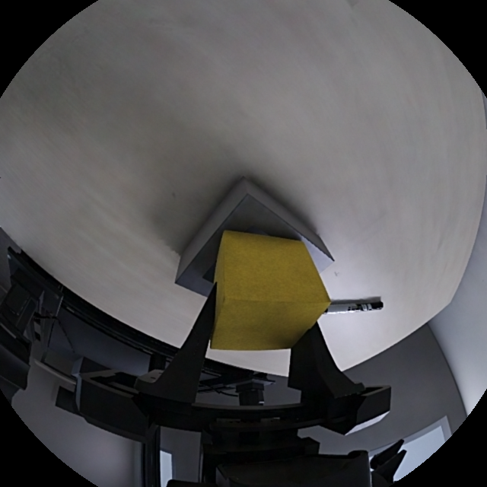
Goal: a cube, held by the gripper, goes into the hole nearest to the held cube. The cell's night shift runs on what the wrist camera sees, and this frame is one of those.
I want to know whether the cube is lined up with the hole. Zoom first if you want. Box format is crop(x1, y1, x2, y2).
crop(140, 150, 360, 370)
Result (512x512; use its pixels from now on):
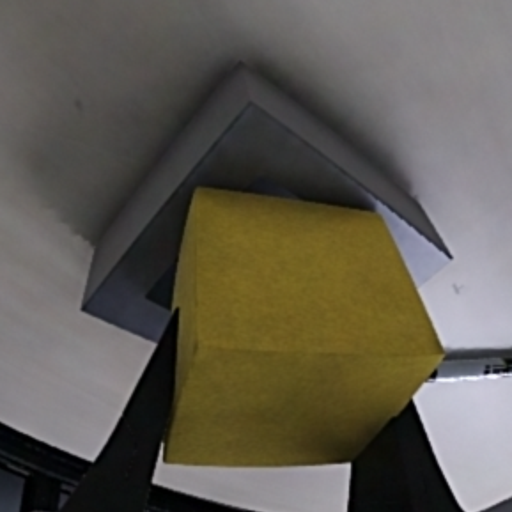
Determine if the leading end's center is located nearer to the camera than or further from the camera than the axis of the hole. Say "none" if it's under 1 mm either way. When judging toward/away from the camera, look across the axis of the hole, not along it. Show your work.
Leading end at [268, 270], hole at [270, 282]
Gap along the axis ≈ 0.7 mm
Pushed straight in, it lands at [268, 268]
Its miss has a component of 13.7 px nearer to the camera
Scale that way ≈ 2.01 px/mm
Offset = 13.7 / 2.01 = 6.8 mm
Final answer: Nearer
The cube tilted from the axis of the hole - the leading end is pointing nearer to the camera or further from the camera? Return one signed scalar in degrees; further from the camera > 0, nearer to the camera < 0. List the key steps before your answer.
Leading end at [268, 270]
50 mm back along its center line: [288, 396]
If it were straight, that would be at [290, 396]
The difference has a component of 0.4 px nearer to the camera
At about 1.77 px/mm, that's 0.4 / 1.77 = 0.2 mm
Its rear end leans asin(0.2 / 50) = 0° that way
Final answer: 0
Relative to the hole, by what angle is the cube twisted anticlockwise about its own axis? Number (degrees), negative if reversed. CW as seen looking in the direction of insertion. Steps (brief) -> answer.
Across its leading end, its midline runs from [178, 259] to [351, 278]
Matched to the hole, that would run from [193, 228] to [330, 303]
So it's rolled about 26° anticlockwise
Final answer: 26
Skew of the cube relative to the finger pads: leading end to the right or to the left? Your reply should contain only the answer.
Left
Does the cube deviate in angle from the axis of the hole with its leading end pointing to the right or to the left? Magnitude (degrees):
1° right
